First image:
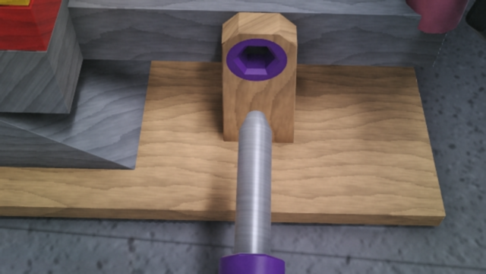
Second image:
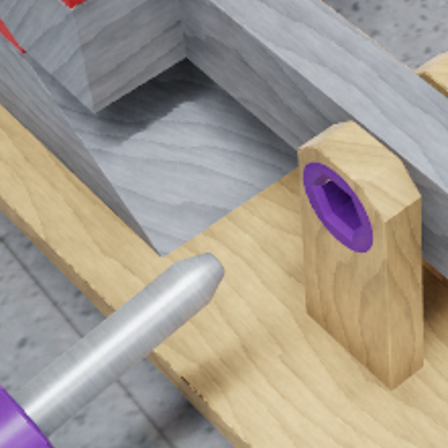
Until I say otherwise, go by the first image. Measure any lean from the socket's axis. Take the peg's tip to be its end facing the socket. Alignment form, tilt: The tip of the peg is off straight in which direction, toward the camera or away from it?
The tip is off straight by 10° toward the camera.

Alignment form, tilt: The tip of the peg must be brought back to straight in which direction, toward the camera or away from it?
The tip must be brought back 10° away from the camera.

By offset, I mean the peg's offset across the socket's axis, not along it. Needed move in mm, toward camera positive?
-6.5 mm
